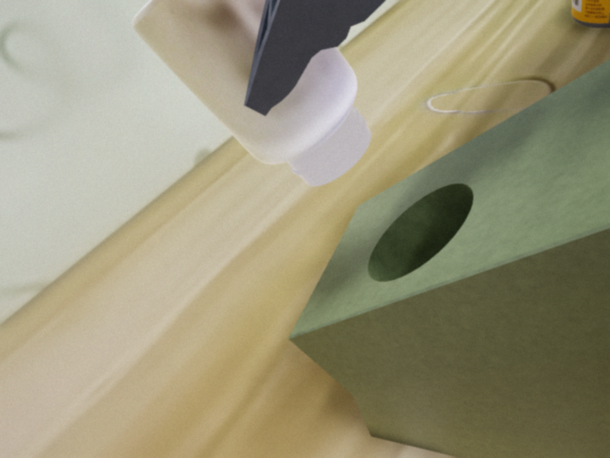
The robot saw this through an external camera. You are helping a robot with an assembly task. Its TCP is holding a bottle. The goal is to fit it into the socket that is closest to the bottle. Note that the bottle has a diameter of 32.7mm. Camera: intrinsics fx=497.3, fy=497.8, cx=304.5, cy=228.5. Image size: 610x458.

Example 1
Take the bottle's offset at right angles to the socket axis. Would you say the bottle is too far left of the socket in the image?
Yes
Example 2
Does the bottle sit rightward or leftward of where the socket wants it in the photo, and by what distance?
Leftward, 1 mm
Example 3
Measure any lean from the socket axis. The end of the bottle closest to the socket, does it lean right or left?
It leans left.
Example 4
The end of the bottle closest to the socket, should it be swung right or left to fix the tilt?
It should be swung right.
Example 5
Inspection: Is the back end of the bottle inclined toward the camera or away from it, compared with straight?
The back end is inclined 15° toward the camera.
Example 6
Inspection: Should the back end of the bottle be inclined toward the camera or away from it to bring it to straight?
The back end should be inclined 15° away from the camera.
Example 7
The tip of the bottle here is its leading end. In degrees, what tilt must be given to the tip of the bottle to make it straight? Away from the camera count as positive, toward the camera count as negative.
-15°
